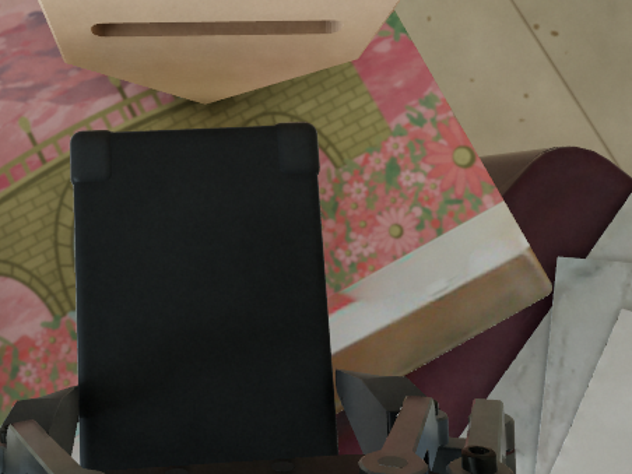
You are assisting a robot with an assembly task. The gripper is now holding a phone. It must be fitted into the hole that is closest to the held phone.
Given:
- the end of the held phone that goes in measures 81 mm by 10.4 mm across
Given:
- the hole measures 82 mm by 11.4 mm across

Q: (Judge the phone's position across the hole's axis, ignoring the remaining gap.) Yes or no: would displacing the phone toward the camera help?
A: Yes
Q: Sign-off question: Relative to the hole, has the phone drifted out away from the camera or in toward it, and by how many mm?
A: Out away from the camera, 6.2 mm
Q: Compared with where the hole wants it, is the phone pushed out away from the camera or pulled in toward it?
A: Pushed out
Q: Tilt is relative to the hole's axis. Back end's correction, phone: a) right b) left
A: b
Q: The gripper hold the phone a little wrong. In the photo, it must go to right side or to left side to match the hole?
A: Right side
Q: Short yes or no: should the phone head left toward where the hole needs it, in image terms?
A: No
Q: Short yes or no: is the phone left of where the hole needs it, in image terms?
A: Yes
